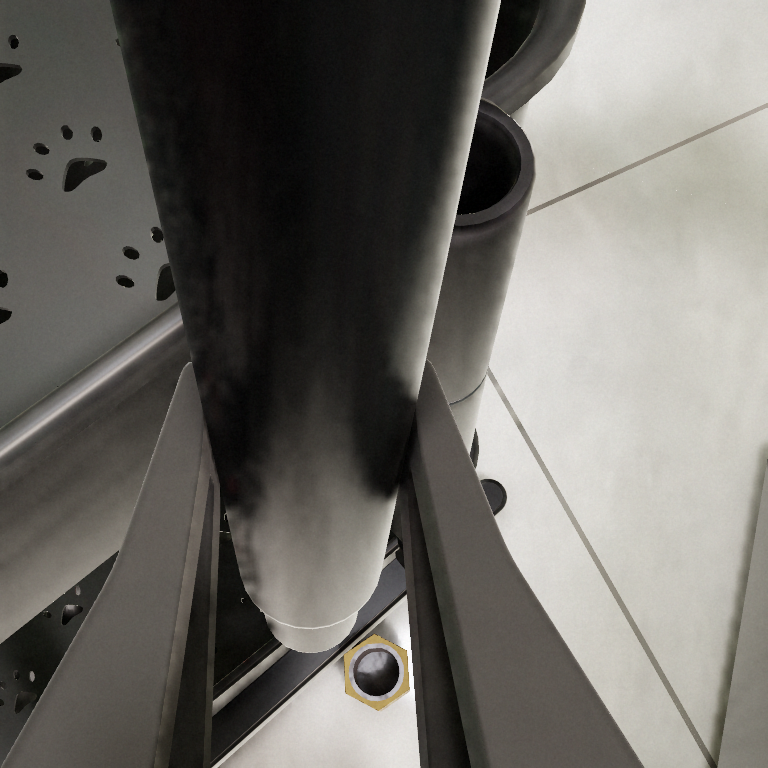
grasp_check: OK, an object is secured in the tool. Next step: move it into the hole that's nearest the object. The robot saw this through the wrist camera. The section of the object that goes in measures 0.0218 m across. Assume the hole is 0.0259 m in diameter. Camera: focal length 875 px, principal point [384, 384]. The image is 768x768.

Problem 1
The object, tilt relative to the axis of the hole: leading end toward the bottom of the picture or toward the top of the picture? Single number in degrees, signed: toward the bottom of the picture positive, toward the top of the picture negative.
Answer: 10
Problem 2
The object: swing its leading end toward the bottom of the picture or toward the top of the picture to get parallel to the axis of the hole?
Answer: Up
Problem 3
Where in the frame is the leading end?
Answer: [311, 606]
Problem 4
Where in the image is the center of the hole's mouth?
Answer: [376, 671]
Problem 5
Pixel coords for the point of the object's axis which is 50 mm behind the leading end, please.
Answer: [311, 527]
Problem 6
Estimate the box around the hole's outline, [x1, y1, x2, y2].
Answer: [353, 648, 399, 696]
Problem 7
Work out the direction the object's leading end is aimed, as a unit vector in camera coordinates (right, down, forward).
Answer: [-0.07, 0.50, 0.86]
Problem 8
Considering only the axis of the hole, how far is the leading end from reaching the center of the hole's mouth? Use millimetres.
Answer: Can't tell exactly from nearly end-on: probably 289 to 342 mm. A side view would settle it.
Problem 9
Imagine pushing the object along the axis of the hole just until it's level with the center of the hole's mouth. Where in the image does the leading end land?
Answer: [372, 671]
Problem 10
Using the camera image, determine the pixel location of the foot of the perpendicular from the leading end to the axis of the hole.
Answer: [319, 606]
